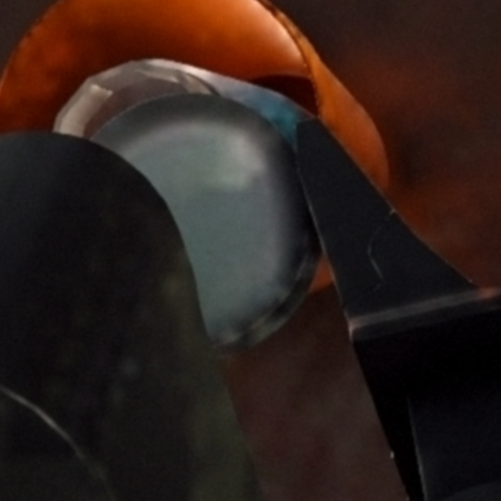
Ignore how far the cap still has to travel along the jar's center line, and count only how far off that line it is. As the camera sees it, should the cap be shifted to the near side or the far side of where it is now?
the far side
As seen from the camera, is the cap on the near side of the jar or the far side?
near
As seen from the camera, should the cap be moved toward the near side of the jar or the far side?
far
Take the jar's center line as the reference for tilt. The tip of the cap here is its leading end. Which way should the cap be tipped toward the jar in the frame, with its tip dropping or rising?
rising
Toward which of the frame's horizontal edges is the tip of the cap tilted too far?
Toward the bottom edge
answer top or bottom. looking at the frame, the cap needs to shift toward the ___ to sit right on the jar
top
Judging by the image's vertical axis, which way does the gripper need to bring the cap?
Up
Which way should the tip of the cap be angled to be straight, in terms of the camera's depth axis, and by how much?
Toward the camera, 5.7°
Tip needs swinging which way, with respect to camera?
Toward the camera.
